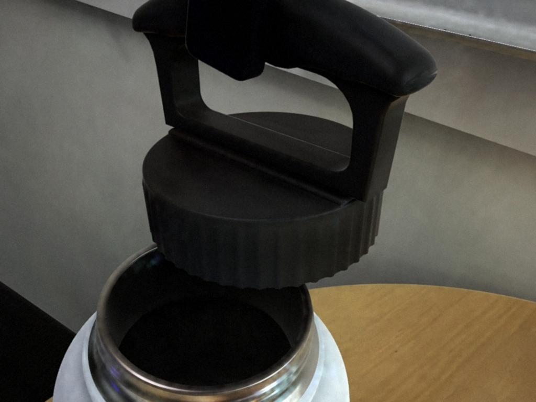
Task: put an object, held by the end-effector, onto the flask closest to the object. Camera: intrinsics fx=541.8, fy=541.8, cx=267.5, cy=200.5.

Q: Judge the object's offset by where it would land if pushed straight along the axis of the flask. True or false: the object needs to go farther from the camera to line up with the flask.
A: False
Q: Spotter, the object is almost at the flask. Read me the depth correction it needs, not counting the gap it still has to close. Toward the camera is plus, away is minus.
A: +26.7 mm
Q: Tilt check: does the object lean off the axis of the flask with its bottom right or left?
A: Right
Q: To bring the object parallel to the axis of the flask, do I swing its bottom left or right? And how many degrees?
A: 5.2° left
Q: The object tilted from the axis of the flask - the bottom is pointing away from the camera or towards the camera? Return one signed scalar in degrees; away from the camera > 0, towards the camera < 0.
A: -5.8
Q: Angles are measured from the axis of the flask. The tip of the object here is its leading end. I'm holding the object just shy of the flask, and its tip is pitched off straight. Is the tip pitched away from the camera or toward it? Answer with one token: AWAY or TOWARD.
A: TOWARD
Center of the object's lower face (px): (264,216)
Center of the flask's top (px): (206,299)
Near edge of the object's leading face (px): (264,290)
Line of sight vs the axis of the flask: 42.6°
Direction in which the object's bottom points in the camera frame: [0.01, 0.86, 0.52]
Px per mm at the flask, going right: 3.7
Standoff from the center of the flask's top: 9.0 mm
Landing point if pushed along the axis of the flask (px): (262,238)
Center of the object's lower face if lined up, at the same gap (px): (207,276)
